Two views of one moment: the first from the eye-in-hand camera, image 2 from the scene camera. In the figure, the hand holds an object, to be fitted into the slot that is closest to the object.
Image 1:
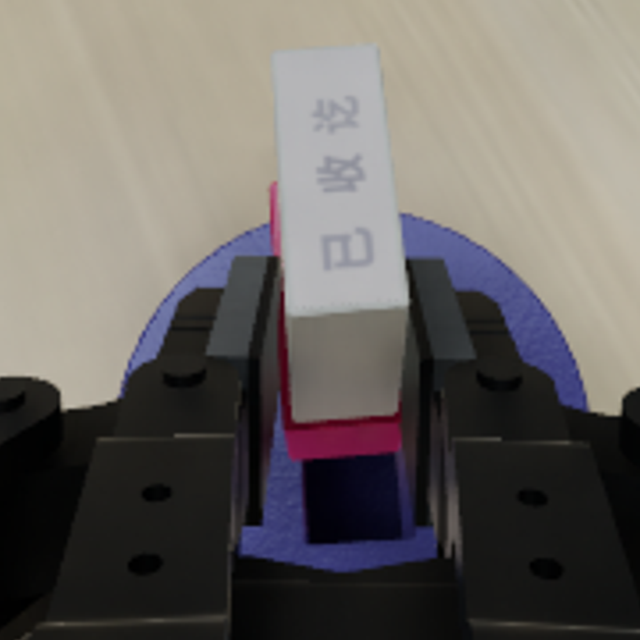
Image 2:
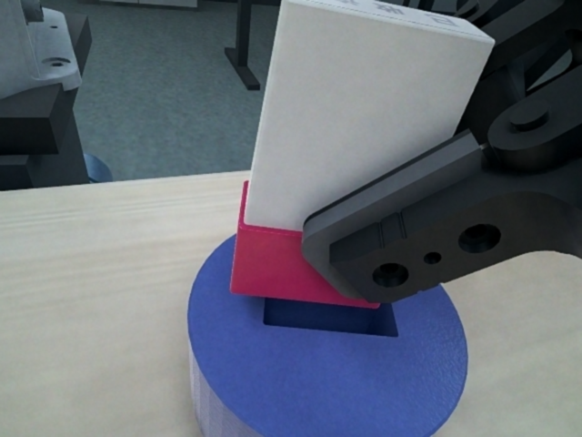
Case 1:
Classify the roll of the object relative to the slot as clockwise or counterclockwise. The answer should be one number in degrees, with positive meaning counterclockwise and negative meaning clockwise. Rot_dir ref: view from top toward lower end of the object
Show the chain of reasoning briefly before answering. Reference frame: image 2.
Across its lower end, its midline runs from [233, 266] to [372, 282]
Matched to the slot, that would run from [233, 265] to [373, 284]
So it's rolled about 1° counterclockwise
Answer: 1
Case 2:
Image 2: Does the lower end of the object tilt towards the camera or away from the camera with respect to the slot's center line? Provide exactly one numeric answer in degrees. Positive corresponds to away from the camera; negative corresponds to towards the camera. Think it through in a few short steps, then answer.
If it were straight, the object would be seen about 42° from end-on
It's seen about 43° from end-on
Its top leans 43 - 42 = 1° away from the camera, so its lower end points towards the camera
Answer: -1
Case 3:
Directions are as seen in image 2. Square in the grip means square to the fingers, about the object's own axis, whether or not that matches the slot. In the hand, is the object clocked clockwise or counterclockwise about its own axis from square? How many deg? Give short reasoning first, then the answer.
Across its lower end, its midline runs from [233, 266] to [372, 282]
Square in the fingers, that would run from [233, 262] to [373, 287]
So it's rolled about 5° counterclockwise
Answer: 5° counterclockwise
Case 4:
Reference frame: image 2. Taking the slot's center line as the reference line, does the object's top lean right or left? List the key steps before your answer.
Lower end at [304, 275]
50 mm back along its center line: [359, 98]
If it were straight, that would be at [349, 96]
The difference has a component of 9.5 px right
At about 5.4 px/mm, that's 9.5 / 5.4 = 1.8 mm
Its top leans asin(1.8 / 50) = 2° that way, so its lower end points left
Answer: right
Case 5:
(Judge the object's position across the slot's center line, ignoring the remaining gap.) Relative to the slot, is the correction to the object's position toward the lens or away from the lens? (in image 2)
Away from the lens
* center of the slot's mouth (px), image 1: [352, 422]
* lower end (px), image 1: [334, 338]
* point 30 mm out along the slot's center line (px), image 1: [355, 370]
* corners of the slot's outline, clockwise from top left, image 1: [294, 317], [396, 311], [417, 538], [304, 545]
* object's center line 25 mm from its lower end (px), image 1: [335, 288]
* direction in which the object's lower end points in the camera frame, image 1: [0.00, 0.47, 0.89]
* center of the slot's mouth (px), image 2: [329, 304]
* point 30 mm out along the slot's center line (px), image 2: [354, 231]
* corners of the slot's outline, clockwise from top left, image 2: [266, 274], [387, 286], [399, 337], [262, 324]
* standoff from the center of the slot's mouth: 14.7 mm
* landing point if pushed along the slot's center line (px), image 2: [296, 307]
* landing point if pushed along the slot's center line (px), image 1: [334, 365]
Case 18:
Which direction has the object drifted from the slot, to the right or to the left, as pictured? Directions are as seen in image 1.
It has drifted to the left.
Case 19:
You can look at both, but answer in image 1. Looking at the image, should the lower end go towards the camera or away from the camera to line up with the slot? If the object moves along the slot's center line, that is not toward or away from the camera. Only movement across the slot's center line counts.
towards
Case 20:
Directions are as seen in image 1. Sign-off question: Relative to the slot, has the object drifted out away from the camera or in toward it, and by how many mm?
Out away from the camera, 10.0 mm
